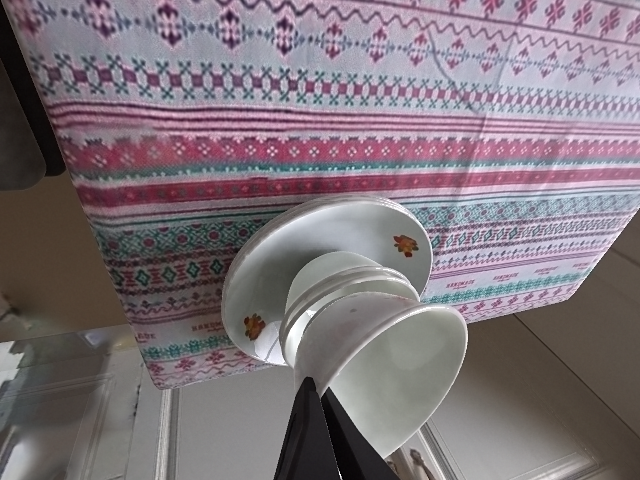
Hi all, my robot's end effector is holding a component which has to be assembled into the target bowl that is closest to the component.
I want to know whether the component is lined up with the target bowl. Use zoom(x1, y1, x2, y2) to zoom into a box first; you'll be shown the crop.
zoom(100, 60, 490, 450)
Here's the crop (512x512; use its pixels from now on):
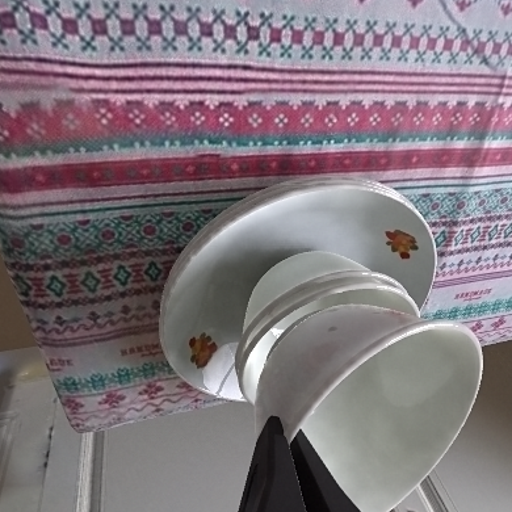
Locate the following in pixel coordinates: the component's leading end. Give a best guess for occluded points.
(311, 355)
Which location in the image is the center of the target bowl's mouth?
(334, 358)
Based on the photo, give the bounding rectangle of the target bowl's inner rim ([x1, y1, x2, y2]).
[244, 290, 416, 414]
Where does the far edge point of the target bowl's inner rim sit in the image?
(351, 399)
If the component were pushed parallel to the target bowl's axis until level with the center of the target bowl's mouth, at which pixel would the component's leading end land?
(304, 338)
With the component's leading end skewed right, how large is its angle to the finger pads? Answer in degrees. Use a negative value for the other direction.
-24
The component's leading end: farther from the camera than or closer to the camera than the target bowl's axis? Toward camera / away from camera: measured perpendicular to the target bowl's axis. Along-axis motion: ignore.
closer
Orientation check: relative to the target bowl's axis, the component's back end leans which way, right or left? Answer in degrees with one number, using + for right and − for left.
15
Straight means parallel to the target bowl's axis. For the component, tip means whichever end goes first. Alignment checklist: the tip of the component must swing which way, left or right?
right
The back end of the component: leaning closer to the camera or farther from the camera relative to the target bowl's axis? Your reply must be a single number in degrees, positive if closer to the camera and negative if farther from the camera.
5
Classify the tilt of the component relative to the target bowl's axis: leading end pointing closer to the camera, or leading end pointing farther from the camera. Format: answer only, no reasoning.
farther
